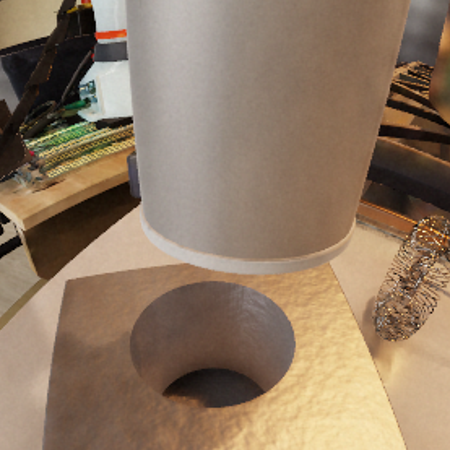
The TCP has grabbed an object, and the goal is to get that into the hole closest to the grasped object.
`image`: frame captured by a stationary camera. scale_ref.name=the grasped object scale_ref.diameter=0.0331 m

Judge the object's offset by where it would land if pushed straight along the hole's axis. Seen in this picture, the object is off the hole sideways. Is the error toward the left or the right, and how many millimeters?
Toward the right, 5.5 mm

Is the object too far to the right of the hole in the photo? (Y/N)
Y

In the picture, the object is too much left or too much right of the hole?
Too much right
